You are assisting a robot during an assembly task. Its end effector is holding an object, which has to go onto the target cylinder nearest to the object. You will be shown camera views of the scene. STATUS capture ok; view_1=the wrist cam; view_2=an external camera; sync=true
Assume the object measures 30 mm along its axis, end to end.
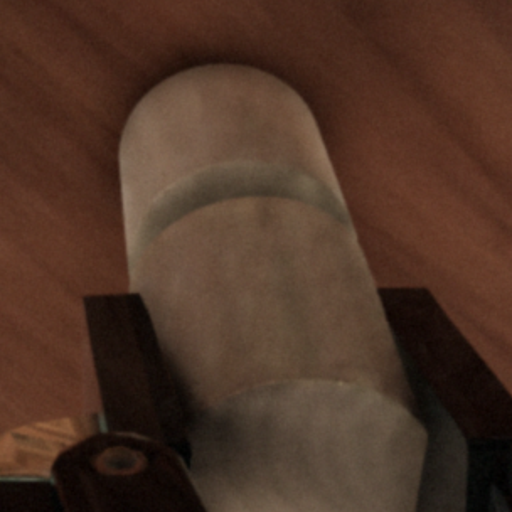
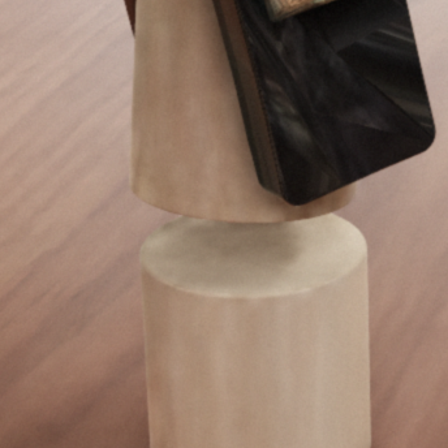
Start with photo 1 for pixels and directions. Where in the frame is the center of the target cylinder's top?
(243, 262)
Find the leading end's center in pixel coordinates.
(247, 291)
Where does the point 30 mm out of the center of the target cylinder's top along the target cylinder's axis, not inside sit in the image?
(277, 416)
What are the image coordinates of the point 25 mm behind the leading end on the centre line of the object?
(288, 446)
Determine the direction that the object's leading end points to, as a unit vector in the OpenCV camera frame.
[-0.02, -0.49, 0.87]
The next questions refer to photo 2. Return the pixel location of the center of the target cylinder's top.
(253, 245)
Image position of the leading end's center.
(243, 187)
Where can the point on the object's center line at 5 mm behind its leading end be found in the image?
(244, 149)
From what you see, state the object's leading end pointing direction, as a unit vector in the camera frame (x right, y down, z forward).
[-0.06, 0.97, 0.25]
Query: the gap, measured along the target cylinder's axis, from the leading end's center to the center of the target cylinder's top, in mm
8.6 mm
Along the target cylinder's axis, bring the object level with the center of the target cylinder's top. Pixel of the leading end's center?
(245, 249)
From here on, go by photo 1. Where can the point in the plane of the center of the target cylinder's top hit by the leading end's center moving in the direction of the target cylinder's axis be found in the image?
(239, 252)
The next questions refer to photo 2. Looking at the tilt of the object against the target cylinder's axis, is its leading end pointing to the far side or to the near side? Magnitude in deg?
near side, 5°
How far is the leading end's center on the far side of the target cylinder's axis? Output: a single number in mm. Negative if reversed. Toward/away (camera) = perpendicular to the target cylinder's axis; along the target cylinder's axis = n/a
-1.1
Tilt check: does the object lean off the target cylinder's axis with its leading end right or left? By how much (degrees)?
left, 4°
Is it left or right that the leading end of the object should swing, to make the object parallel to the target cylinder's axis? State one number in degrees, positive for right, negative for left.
4
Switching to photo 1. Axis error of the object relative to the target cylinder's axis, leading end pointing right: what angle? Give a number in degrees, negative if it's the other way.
-2
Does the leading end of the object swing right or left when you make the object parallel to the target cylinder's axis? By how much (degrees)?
right, 2°
